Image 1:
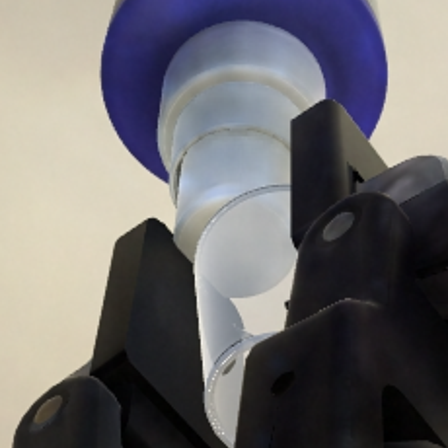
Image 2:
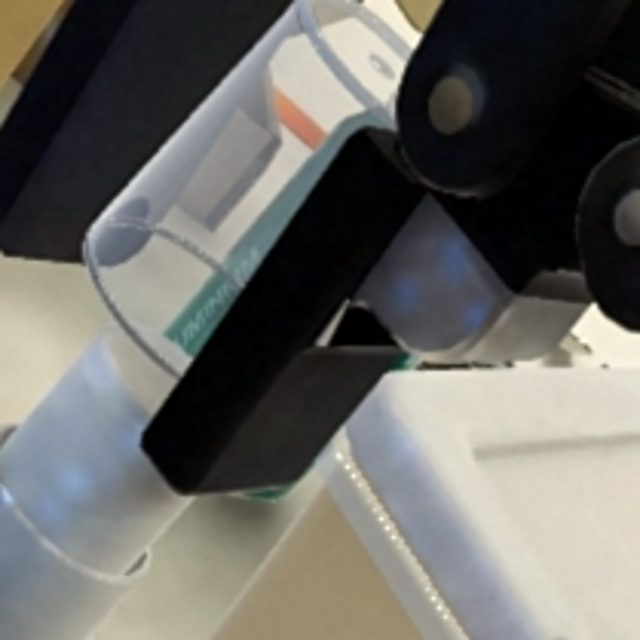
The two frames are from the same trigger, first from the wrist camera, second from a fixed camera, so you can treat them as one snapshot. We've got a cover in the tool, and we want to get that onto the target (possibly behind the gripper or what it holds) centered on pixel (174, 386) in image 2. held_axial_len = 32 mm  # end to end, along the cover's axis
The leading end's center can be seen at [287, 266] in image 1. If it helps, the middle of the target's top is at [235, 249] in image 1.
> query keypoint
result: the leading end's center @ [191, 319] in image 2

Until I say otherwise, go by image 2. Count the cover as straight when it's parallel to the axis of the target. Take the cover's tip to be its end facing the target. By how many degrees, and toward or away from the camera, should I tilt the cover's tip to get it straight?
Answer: 3 degrees, toward the camera.

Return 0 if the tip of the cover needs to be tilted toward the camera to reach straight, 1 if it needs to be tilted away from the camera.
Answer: 0

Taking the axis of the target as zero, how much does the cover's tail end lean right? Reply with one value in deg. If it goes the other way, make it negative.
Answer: -3

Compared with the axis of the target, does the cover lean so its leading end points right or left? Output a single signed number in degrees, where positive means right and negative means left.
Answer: 3

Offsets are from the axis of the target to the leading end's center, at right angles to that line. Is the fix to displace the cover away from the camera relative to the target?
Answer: No

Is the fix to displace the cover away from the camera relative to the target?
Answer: No
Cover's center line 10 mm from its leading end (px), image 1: [286, 304]
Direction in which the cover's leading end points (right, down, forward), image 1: [0.03, -0.41, 0.91]
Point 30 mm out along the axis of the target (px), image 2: [375, 159]
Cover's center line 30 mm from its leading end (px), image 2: [373, 77]
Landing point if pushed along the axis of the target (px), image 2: [170, 343]
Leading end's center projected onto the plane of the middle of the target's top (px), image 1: [287, 252]

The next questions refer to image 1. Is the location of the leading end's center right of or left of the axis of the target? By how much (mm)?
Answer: Right, 7 mm

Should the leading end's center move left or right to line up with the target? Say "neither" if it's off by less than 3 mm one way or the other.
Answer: Left
